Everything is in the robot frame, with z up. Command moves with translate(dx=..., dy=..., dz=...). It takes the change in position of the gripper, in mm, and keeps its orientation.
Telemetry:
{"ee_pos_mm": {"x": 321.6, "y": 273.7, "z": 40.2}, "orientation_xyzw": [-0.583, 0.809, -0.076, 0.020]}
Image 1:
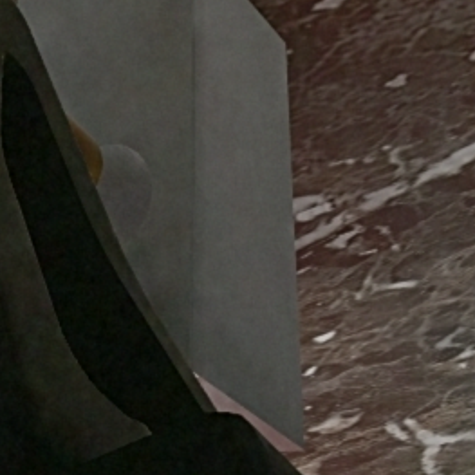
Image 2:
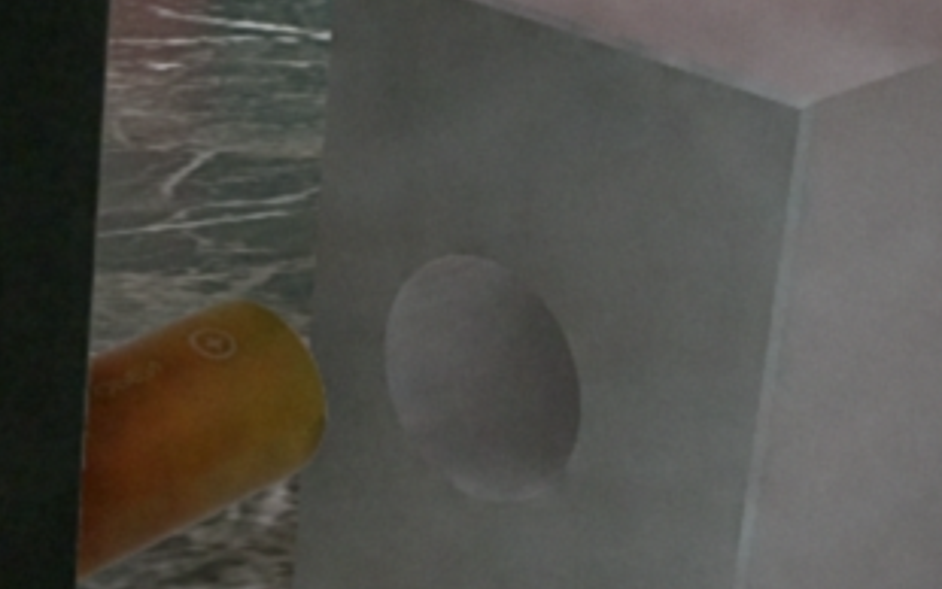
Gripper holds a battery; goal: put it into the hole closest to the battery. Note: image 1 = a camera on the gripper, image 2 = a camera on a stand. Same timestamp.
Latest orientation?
[-0.583, 0.809, -0.076, 0.020]
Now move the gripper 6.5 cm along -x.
translate(dx=-65.0, dy=0.0, dz=0.0)
